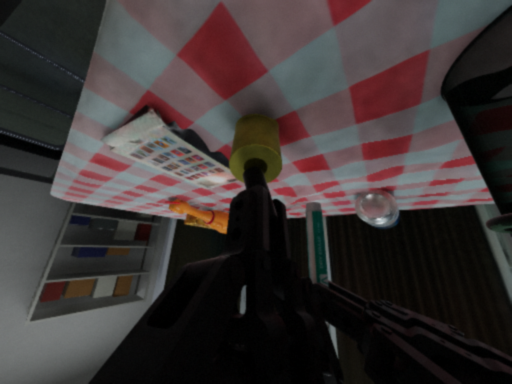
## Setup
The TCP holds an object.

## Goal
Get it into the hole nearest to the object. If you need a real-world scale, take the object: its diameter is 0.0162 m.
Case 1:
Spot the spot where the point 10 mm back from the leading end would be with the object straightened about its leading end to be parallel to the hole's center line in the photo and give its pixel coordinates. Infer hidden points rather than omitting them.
(252, 184)

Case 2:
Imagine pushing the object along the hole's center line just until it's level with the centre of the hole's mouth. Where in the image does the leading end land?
(253, 168)

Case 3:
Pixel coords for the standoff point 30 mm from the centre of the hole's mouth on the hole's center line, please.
(254, 197)

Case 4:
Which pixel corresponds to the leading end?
(252, 174)

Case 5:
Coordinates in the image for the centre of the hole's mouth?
(255, 167)

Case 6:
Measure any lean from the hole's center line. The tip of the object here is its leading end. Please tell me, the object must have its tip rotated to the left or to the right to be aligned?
To the right.

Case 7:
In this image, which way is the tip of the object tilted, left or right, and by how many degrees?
Left, 13 degrees

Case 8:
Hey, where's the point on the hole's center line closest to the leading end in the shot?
(255, 173)

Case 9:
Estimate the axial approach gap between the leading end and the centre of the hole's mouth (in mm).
7.1 mm

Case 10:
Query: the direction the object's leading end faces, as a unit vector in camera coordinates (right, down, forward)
[-0.21, -0.72, 0.66]

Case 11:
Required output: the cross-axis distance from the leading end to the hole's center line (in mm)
2.0 mm
